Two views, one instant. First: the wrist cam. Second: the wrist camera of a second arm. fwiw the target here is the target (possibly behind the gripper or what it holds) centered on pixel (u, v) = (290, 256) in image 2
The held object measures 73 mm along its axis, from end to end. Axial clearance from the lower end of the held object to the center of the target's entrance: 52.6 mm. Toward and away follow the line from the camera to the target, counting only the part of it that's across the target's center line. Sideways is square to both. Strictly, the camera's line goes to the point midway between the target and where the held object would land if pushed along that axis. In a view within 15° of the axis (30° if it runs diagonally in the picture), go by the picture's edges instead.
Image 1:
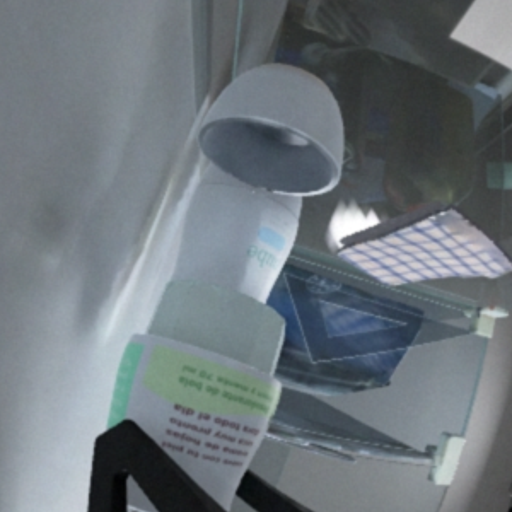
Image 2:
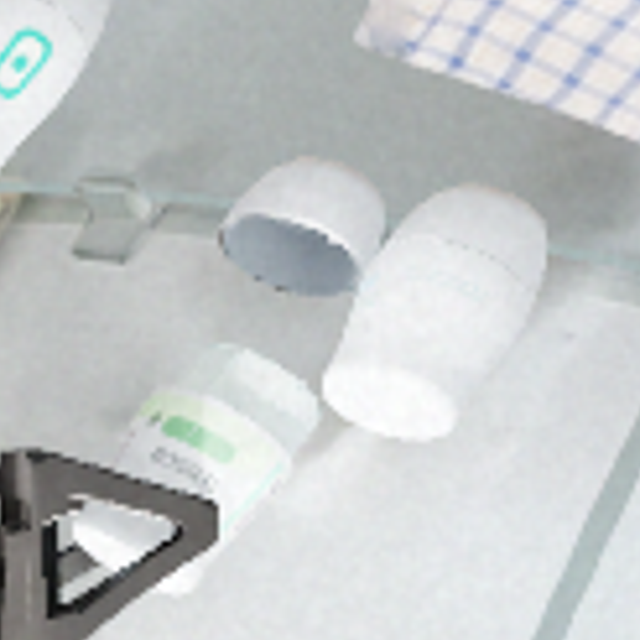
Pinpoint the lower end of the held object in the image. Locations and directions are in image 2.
(263, 382)
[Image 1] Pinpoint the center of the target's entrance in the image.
(266, 161)
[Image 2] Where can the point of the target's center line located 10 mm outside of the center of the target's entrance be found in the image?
(277, 278)
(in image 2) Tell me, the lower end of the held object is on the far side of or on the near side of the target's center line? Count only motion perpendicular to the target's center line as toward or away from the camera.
near side
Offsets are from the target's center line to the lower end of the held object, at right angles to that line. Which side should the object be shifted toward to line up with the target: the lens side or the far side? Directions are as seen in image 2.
the far side
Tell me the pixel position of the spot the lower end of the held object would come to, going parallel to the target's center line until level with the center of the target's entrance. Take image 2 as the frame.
(332, 258)
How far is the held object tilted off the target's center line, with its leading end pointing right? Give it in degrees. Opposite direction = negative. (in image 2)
10.6
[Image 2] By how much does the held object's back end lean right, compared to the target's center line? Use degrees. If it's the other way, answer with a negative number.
-10.6
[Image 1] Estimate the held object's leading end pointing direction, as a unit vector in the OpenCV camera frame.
[0.30, -0.82, 0.50]
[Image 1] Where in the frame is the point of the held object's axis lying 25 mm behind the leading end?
(201, 374)
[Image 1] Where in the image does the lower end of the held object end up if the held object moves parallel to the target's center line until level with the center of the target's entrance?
(266, 180)
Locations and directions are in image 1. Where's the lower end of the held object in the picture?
(224, 308)
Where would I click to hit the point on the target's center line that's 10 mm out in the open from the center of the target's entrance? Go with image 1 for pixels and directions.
(258, 185)
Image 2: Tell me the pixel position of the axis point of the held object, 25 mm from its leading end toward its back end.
(216, 442)
